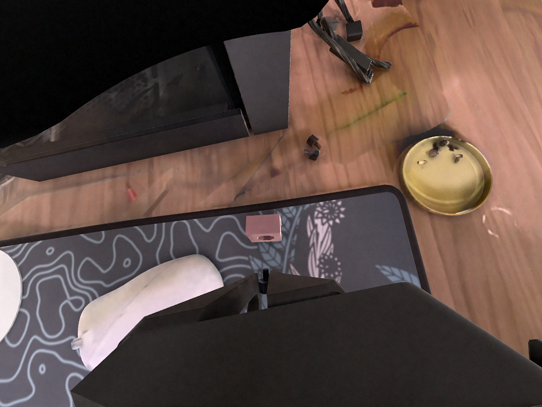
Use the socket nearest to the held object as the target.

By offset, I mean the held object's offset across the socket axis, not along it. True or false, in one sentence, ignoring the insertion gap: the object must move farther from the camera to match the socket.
False, it must not move farther from the camera.
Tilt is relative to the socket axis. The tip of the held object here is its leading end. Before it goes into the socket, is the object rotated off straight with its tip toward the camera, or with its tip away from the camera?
It's rotated with its tip toward the camera.
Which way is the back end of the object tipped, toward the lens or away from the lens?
Away from the lens
